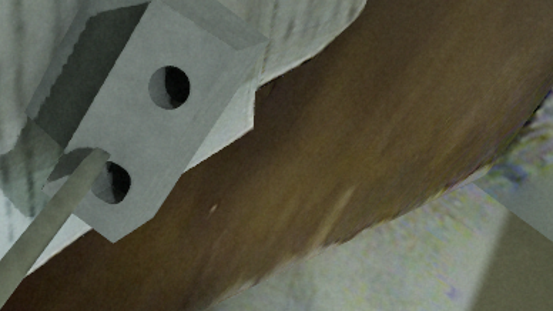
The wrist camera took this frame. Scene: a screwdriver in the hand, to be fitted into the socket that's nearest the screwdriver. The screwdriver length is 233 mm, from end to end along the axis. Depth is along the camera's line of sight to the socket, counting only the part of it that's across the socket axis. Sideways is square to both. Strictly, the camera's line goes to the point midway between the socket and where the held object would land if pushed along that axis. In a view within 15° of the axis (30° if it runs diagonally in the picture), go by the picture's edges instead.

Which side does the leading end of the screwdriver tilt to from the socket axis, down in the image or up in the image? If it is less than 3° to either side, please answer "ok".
Up

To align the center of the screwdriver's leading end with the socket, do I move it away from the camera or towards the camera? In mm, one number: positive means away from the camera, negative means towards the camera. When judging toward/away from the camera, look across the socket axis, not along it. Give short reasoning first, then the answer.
Leading end at [104, 151], socket at [110, 182]
Gap along the axis ≈ 4.4 mm
Pushed straight in, it lands at [110, 149]
Its miss has a component of 14.9 px towards the camera
Scale that way ≈ 3.55 px/mm
Offset = 14.9 / 3.55 = 4.2 mm
=> 4.2

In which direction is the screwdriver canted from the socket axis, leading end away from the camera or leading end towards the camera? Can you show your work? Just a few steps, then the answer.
Leading end at [104, 151]
50 mm back along its center line: [54, 215]
If it were straight, that would be at [19, 190]
The difference has a component of 19.4 px towards the camera
At about 4.05 px/mm, that's 19.4 / 4.05 = 4.8 mm
Its tail end leans asin(4.8 / 50) = 6° that way, so its leading end points away from the camera
=> Away

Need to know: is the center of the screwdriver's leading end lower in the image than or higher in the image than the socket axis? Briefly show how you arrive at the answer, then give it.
Leading end at [104, 151], socket at [110, 182]
Gap along the axis ≈ 4.4 mm
Pushed straight in, it lands at [110, 149]
Its miss has a component of 30.2 px up in the image
Scale that way ≈ 3.81 px/mm
Offset = 30.2 / 3.81 = 7.9 mm
=> Higher

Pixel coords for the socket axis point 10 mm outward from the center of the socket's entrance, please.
[95, 190]

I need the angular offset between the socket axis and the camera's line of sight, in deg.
24°
